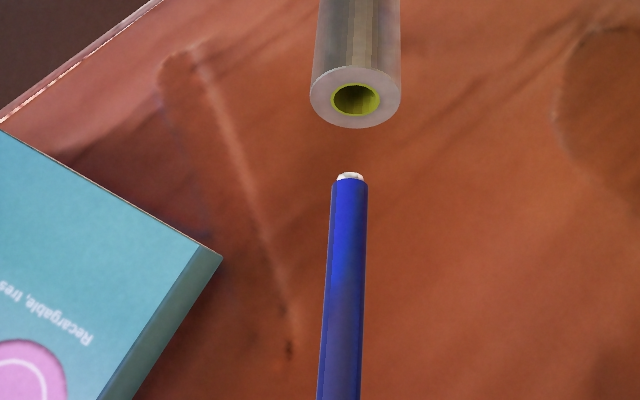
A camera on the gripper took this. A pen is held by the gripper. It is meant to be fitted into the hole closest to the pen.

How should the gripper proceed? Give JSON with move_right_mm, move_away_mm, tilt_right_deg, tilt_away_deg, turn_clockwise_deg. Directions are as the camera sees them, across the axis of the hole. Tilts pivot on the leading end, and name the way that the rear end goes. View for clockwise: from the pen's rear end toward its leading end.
{"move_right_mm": 0.2, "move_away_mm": 7.7, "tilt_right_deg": 1, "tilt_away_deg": -3, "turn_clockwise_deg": 0}
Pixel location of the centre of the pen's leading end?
(350, 178)
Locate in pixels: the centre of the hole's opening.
(354, 100)
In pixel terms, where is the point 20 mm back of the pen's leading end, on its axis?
(346, 250)
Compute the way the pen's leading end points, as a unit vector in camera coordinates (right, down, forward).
[0.08, -0.89, 0.45]
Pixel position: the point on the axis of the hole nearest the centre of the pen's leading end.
(350, 193)
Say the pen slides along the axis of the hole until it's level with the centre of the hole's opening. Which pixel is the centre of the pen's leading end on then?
(355, 82)
